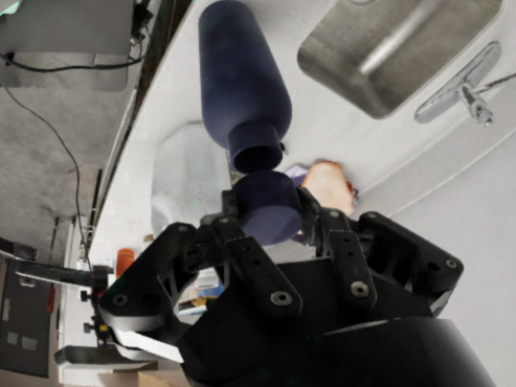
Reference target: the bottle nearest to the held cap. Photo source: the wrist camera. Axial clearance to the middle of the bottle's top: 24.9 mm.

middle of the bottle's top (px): x=256, y=160
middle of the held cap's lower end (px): x=262, y=193
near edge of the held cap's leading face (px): x=258, y=169
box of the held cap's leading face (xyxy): [230, 169, 295, 213]
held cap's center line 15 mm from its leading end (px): x=266, y=211
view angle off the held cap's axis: 49 deg
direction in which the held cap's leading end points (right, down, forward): [-0.02, -0.71, 0.71]
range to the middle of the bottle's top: 18.9 cm
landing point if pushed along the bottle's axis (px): x=257, y=162
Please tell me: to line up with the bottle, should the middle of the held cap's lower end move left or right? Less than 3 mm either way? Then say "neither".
neither
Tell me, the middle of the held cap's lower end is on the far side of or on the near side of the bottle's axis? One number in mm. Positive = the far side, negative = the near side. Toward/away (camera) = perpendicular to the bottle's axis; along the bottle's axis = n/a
1.6
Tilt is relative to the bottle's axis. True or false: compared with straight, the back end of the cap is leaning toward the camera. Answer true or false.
true
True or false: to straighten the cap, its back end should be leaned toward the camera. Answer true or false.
false
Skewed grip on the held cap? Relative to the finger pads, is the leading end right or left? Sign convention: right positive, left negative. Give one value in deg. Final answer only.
0
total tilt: 12 deg
